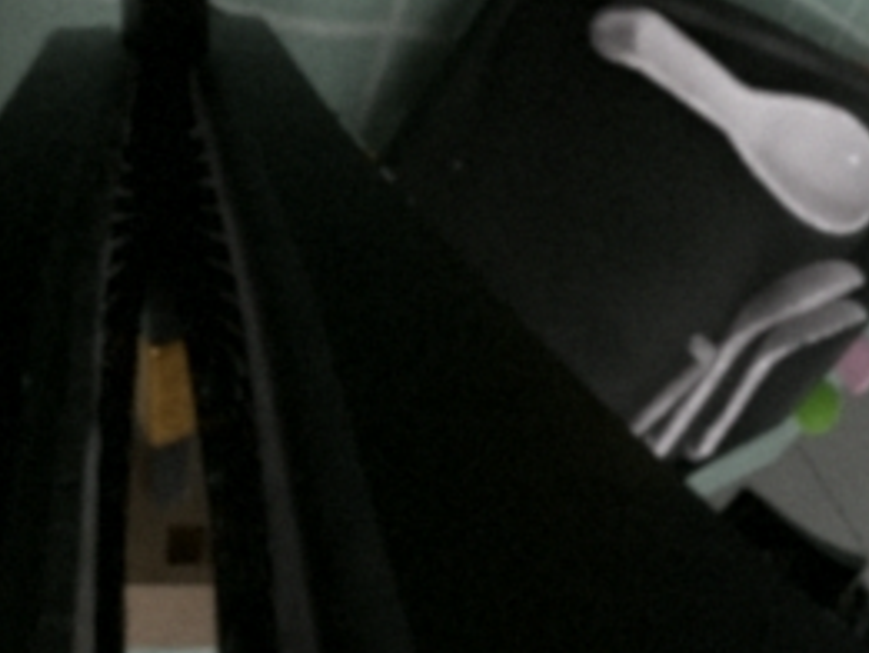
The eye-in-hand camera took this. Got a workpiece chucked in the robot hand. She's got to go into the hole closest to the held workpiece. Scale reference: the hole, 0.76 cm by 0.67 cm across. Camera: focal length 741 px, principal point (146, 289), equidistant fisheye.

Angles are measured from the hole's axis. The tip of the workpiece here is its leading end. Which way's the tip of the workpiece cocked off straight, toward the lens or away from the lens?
Away
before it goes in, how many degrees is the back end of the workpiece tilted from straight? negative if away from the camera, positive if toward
+2°
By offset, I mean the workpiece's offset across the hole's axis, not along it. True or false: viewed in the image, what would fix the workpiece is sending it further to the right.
True
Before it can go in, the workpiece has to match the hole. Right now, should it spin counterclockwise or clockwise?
clockwise
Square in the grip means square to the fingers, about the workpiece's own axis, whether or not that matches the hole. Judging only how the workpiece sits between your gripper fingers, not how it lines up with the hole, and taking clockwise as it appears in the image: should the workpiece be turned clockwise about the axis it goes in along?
Yes
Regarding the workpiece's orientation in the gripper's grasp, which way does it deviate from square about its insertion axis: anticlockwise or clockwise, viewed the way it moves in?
Anticlockwise
